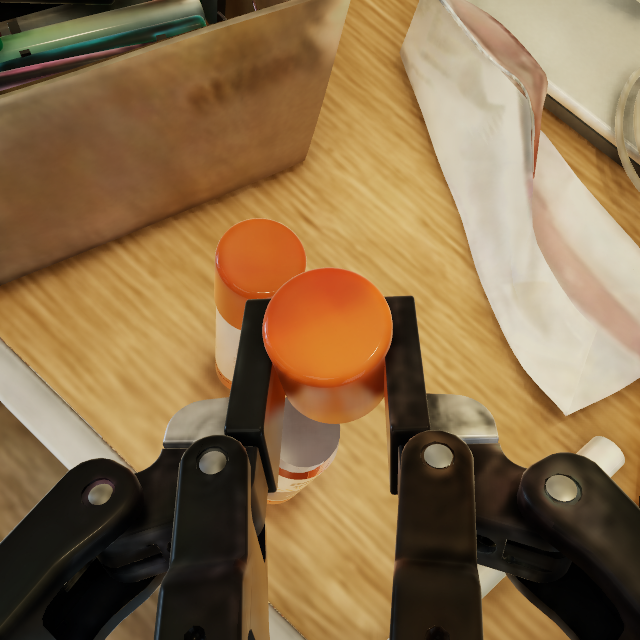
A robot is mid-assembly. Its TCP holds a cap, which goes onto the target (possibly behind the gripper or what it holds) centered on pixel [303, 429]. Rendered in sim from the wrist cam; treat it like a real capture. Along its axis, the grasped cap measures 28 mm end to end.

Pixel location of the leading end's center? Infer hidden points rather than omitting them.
(335, 369)

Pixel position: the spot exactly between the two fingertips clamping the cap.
(332, 327)

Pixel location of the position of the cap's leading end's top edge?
(335, 318)

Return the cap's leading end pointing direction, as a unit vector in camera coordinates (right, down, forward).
[0.08, 0.41, 0.91]

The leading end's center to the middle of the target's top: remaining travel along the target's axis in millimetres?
Unclear when looking along the axis: roughly 30 to 50 mm. A look from the side would help.

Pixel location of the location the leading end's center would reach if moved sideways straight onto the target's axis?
(325, 397)

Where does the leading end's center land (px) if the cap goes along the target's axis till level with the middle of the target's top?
(312, 405)

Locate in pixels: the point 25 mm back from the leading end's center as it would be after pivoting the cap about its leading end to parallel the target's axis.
(358, 334)

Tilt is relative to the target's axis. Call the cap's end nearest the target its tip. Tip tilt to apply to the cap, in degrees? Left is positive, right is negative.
+14°

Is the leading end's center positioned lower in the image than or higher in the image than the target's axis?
higher

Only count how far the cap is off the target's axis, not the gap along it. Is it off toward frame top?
Yes

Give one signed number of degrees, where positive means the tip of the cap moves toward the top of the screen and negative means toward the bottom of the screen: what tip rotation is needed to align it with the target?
3

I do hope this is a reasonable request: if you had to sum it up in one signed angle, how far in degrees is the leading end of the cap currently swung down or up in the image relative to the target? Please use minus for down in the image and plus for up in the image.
-3°
